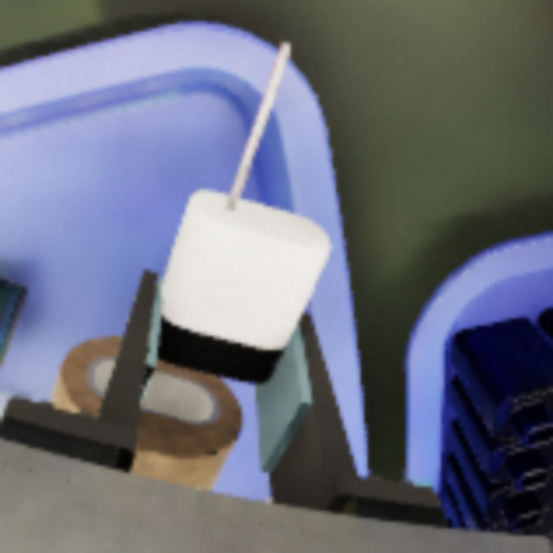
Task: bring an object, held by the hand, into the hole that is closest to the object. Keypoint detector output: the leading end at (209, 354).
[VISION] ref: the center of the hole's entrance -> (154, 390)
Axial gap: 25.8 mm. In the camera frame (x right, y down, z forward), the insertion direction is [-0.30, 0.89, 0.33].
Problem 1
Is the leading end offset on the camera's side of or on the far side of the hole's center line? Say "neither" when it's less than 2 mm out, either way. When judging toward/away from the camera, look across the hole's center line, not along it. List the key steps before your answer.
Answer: Leading end at (209, 354), hole at (154, 390)
Gap along the axis ≈ 25.8 mm
Pushed straight in, it lands at (180, 419)
Its miss has a component of 16.5 px towards the camera
Scale that way ≈ 1.75 px/mm
Offset = 16.5 / 1.75 = 9.4 mm
Final answer: Camera's side
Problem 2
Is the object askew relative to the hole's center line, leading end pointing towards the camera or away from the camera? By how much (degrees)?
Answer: Away, 6 degrees
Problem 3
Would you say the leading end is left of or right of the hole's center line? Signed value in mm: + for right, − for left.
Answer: 11.4
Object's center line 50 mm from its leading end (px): (267, 206)
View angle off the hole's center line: 56 degrees
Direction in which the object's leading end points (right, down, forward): [-0.26, 0.87, 0.42]
